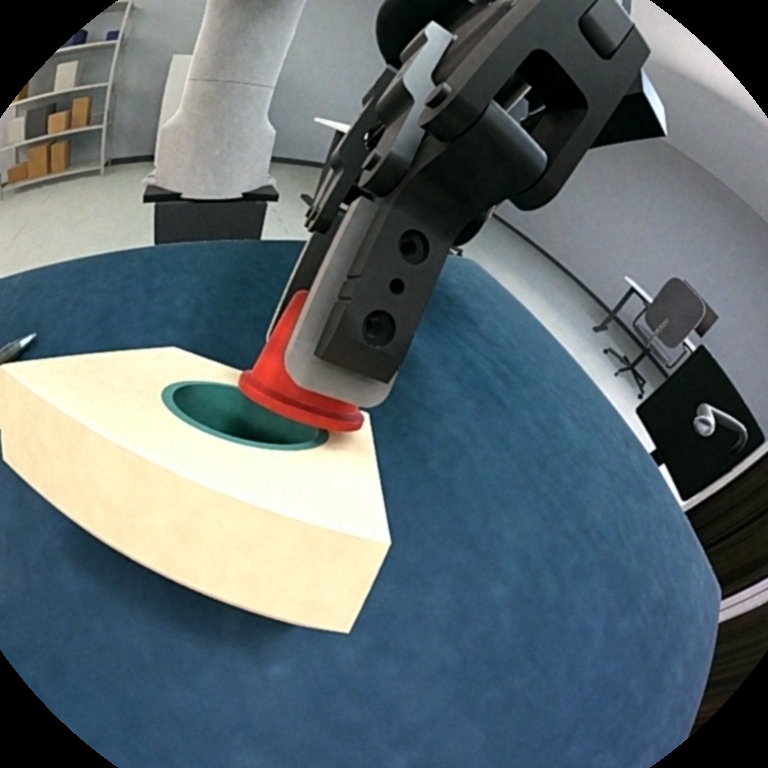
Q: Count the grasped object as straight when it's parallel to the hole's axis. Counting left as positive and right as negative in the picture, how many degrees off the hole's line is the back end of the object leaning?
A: -3°
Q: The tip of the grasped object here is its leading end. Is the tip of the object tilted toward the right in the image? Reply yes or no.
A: no
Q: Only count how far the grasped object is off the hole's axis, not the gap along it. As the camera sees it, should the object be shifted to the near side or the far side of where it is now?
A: the near side
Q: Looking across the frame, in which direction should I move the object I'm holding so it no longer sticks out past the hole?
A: To the left.
